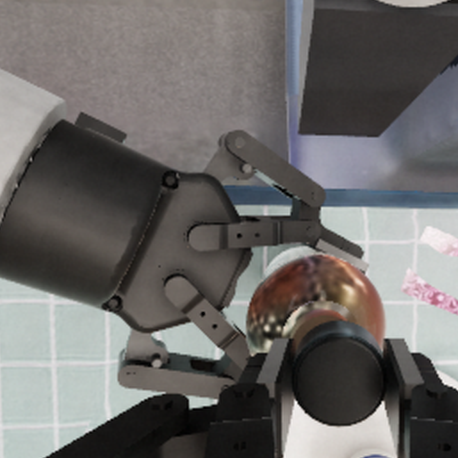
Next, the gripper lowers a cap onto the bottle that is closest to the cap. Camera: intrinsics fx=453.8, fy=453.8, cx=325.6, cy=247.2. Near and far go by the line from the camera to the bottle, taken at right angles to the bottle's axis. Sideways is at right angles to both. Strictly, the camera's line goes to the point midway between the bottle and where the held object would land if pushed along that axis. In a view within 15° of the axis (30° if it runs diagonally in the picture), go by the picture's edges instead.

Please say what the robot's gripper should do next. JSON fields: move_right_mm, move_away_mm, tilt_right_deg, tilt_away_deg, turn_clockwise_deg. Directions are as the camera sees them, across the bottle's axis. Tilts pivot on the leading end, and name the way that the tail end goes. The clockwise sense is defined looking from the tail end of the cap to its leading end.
{"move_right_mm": -2.8, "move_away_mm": -4.7, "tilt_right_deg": 7, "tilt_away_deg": -2, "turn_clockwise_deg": 0}
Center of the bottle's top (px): [325, 350]
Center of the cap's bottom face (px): [338, 363]
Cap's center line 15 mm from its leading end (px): [339, 380]
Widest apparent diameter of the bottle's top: 71 px
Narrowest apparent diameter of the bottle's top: 69 px
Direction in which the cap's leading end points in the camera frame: [0.01, -0.10, 1.00]
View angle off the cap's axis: 20 degrees
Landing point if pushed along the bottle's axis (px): [337, 360]
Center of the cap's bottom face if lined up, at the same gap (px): [326, 354]
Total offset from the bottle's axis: 5 mm
